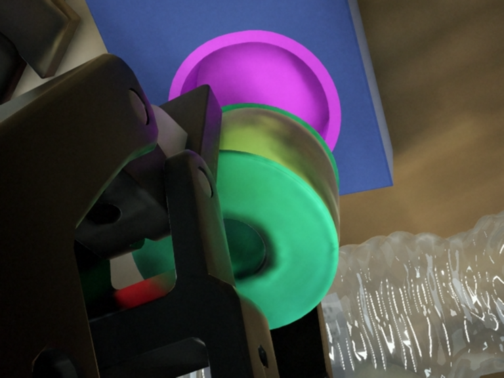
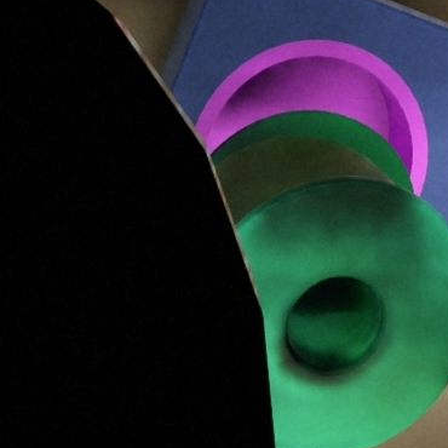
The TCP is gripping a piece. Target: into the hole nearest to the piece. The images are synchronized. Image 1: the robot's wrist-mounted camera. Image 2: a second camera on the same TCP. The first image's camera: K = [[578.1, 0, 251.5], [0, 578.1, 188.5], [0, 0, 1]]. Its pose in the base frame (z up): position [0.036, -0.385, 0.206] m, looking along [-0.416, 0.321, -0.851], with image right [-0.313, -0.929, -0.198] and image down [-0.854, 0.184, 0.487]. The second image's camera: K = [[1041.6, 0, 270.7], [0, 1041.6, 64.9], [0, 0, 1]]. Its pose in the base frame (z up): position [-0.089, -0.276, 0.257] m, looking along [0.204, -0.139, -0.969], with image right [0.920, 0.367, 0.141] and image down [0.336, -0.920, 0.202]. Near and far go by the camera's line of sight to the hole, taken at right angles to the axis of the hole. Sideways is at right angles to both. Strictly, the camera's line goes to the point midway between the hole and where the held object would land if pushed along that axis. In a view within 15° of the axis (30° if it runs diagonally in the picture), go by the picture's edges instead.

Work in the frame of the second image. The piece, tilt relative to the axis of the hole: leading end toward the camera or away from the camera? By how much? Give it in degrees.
toward, 4°
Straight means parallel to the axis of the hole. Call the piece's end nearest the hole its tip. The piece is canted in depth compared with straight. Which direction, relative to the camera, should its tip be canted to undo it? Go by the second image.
Away from the camera
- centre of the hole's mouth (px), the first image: (252, 116)
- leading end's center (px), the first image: (250, 184)
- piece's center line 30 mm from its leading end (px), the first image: (230, 237)
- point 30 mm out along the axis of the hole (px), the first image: (231, 155)
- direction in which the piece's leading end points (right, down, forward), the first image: [0.16, -0.43, 0.89]
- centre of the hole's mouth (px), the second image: (308, 164)
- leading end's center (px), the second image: (297, 229)
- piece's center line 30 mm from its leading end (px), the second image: (331, 303)
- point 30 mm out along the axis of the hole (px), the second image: (334, 207)
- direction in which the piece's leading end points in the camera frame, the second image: [-0.16, -0.27, 0.95]
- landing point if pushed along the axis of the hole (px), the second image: (271, 173)
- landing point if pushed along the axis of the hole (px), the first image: (272, 132)
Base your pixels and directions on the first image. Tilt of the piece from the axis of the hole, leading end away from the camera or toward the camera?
away
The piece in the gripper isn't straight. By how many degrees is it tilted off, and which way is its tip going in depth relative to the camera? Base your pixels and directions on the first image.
4°, tip away from the camera
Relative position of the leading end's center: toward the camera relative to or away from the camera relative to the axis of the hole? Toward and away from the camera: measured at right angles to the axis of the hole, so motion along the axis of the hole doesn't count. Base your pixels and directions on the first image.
away
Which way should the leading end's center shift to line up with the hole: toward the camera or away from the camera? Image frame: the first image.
toward
